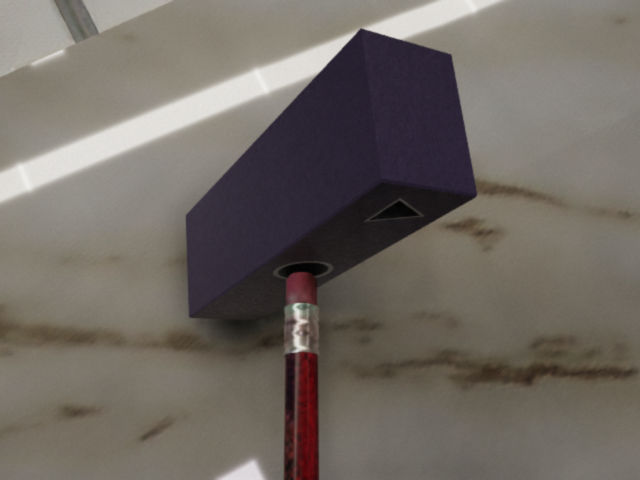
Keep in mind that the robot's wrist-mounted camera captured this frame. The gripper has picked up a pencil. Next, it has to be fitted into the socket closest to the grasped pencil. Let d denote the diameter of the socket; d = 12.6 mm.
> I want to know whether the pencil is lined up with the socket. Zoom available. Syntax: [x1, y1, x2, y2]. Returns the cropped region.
[180, 210, 400, 430]
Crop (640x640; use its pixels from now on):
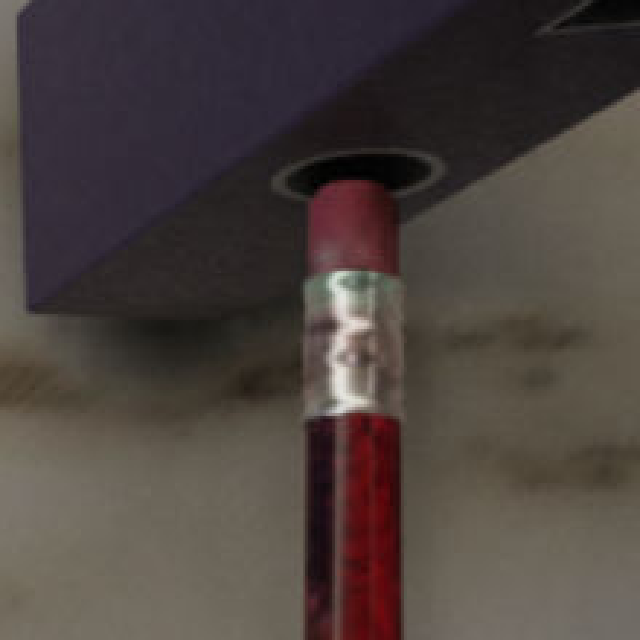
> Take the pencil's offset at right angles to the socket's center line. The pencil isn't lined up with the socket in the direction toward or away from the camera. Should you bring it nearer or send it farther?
Farther
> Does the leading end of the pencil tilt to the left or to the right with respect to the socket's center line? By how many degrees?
Right, 5°
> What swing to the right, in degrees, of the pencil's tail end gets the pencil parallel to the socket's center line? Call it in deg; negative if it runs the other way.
+5
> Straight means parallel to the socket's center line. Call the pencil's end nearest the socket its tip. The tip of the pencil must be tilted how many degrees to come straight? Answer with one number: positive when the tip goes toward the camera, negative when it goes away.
+5°
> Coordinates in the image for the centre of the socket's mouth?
(358, 176)
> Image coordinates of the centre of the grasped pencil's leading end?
(354, 192)
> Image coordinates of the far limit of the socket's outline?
(360, 197)
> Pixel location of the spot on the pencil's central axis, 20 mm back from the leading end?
(353, 434)
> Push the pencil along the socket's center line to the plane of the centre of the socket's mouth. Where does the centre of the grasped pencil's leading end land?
(350, 148)
